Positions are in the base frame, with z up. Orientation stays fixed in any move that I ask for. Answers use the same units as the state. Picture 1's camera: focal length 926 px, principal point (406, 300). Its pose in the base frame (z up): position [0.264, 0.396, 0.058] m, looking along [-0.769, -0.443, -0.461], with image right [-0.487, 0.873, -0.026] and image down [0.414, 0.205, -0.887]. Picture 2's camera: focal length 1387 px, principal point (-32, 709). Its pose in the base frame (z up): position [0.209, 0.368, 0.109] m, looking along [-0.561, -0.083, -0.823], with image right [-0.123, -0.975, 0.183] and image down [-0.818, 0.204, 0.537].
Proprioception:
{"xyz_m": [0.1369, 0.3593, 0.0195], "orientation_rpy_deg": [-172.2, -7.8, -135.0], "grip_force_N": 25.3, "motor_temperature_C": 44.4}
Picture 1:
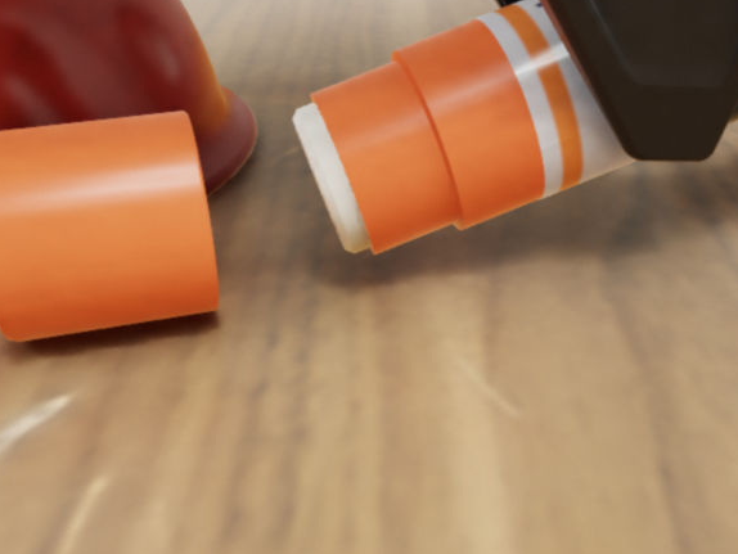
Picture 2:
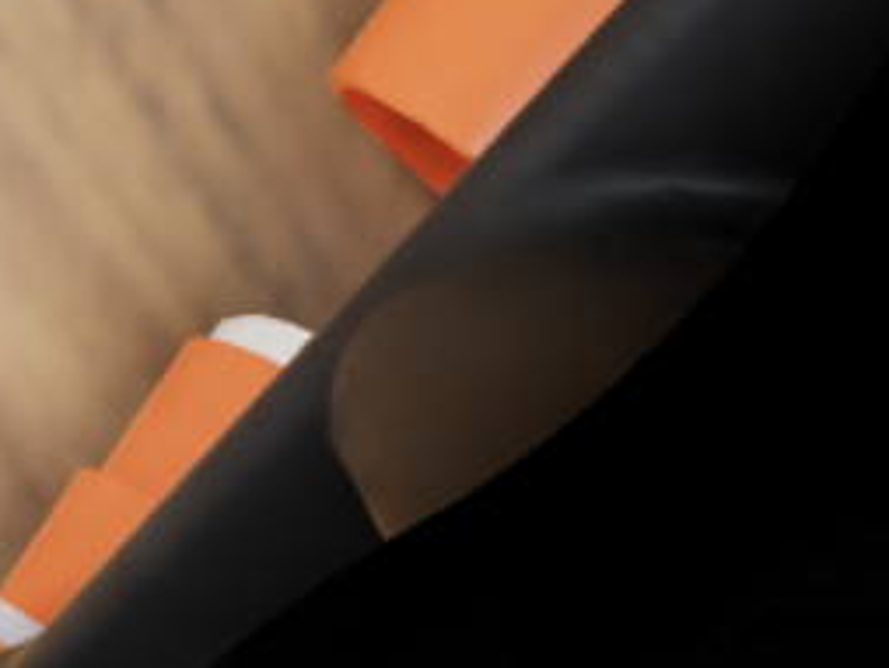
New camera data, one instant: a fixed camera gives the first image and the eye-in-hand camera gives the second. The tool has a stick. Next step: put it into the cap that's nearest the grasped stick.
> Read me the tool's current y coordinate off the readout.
0.3593
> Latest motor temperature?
44.4 C
